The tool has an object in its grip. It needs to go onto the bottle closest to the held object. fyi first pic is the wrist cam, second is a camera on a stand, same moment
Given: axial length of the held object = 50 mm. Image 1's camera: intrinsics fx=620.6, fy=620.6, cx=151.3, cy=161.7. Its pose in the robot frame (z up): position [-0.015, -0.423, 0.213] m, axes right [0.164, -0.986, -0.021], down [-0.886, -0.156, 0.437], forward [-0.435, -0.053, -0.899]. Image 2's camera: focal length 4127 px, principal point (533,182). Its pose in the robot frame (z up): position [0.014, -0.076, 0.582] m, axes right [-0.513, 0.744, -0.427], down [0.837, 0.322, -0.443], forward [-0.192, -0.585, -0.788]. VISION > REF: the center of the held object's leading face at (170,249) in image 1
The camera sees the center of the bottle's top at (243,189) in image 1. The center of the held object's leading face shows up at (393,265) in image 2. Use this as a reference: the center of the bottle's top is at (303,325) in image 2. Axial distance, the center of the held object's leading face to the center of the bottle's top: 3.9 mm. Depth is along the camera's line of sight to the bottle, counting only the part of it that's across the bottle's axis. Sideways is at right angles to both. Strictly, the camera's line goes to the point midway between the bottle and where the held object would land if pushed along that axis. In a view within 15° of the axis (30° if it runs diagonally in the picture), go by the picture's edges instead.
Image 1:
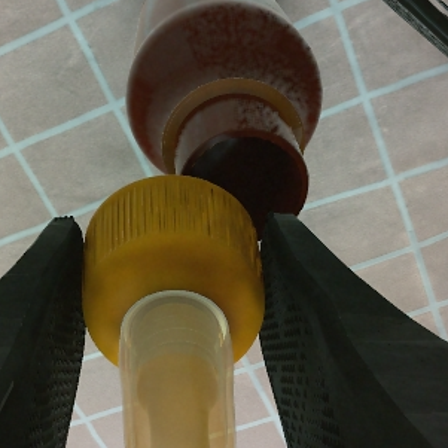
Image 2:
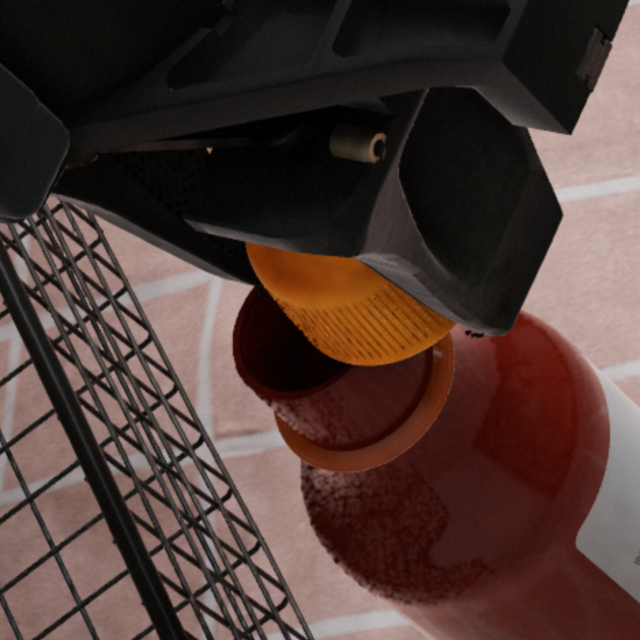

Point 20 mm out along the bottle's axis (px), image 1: (257,250)
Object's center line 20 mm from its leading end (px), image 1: (172,322)
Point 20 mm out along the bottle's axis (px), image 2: (237,266)
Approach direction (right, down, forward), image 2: [0.43, 0.44, 0.79]
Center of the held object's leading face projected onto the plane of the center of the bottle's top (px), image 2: (406,277)
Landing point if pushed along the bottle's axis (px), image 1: (170,237)
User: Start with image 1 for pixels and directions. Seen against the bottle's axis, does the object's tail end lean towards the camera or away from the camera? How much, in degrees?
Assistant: 1 degree away
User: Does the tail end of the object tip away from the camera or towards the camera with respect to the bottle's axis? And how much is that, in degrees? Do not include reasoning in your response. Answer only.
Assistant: 1 degree away
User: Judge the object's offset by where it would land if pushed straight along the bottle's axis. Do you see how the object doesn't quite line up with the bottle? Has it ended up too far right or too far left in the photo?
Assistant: It's ended up too far left.
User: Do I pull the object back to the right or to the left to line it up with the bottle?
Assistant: right
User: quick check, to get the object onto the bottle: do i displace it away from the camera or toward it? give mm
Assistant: toward the camera, 9 mm
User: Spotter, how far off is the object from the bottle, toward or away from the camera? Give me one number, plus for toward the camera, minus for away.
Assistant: -9 mm
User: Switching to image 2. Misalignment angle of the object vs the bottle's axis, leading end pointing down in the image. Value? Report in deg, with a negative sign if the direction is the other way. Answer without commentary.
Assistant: 1
